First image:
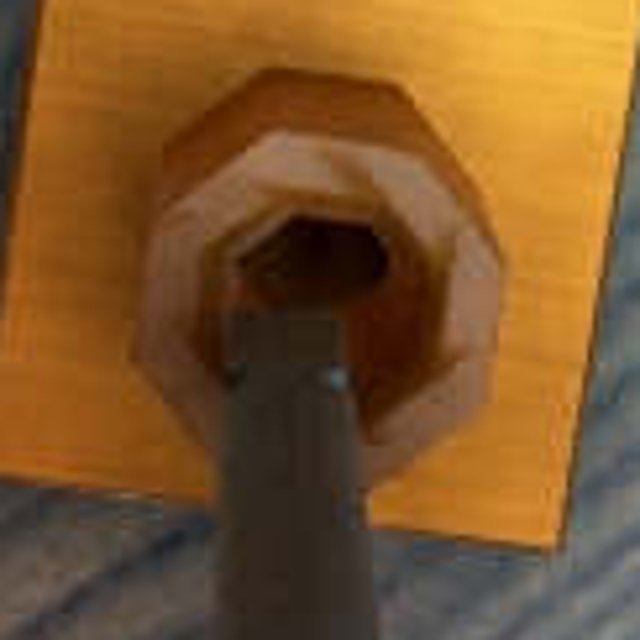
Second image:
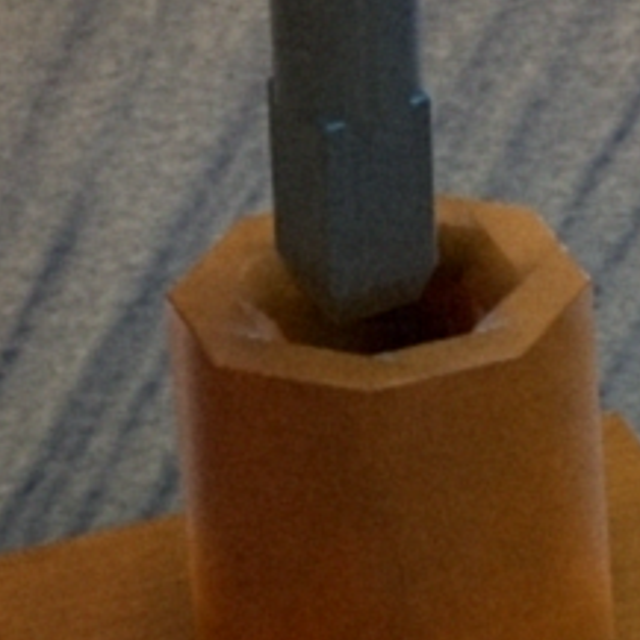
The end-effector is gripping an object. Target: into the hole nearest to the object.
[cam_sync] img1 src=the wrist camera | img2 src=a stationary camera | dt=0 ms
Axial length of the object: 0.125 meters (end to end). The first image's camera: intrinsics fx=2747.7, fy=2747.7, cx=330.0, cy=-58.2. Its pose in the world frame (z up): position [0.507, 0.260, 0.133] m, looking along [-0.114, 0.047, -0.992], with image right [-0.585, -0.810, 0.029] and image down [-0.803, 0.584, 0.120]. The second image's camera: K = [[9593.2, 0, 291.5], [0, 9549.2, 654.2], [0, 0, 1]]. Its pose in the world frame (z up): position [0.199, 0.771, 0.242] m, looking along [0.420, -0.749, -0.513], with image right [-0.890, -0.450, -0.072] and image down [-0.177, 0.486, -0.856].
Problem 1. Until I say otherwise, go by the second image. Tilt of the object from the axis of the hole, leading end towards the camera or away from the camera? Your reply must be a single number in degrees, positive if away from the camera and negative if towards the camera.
3

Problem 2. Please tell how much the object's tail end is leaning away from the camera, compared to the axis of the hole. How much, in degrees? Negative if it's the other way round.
-3

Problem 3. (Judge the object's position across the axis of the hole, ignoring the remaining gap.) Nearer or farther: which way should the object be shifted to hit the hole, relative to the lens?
Farther

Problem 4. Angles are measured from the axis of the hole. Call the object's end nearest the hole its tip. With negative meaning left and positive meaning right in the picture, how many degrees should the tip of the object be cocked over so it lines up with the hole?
2°

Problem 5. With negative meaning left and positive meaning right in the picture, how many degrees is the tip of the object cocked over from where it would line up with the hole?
-2°
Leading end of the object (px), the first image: (284, 348)
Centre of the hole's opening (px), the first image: (320, 314)
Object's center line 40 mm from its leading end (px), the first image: (294, 579)
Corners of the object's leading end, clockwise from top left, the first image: (234, 303), (332, 300), (334, 393), (237, 397)
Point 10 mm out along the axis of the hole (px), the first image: (323, 352)
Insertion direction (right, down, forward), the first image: [-0.03, -0.12, 0.99]
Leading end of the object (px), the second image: (357, 294)
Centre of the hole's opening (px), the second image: (377, 285)
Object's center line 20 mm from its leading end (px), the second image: (346, 31)
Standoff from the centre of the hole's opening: 1.1 mm
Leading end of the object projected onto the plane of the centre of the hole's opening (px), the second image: (358, 309)
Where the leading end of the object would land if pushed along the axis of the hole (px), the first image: (284, 344)
